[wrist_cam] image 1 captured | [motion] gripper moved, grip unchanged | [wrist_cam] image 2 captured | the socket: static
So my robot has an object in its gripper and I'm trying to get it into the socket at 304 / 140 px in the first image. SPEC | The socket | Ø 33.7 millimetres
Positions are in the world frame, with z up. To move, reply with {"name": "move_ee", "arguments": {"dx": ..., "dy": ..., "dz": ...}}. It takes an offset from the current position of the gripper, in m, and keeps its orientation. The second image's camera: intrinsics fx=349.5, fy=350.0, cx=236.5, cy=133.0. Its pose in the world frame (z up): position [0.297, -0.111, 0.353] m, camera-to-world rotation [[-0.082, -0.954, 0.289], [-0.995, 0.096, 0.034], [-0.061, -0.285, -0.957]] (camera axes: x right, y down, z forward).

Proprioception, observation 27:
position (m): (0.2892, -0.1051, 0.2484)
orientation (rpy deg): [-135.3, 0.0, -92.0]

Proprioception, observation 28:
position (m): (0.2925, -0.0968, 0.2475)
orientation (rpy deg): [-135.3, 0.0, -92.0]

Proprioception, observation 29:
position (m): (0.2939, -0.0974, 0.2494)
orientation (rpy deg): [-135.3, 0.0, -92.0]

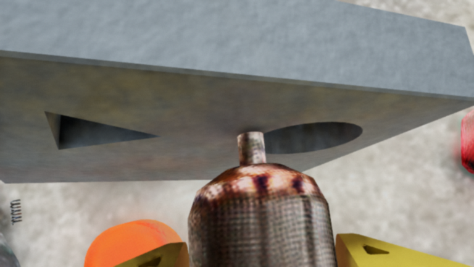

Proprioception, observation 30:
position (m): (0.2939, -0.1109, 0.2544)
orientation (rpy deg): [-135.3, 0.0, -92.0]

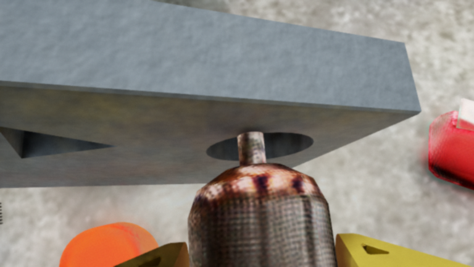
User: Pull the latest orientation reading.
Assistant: [-135.3, 0.0, -92.0]
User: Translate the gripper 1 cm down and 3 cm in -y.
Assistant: {"name": "move_ee", "arguments": {"dx": 0.0000, "dy": -0.0300, "dz": -0.0100}}
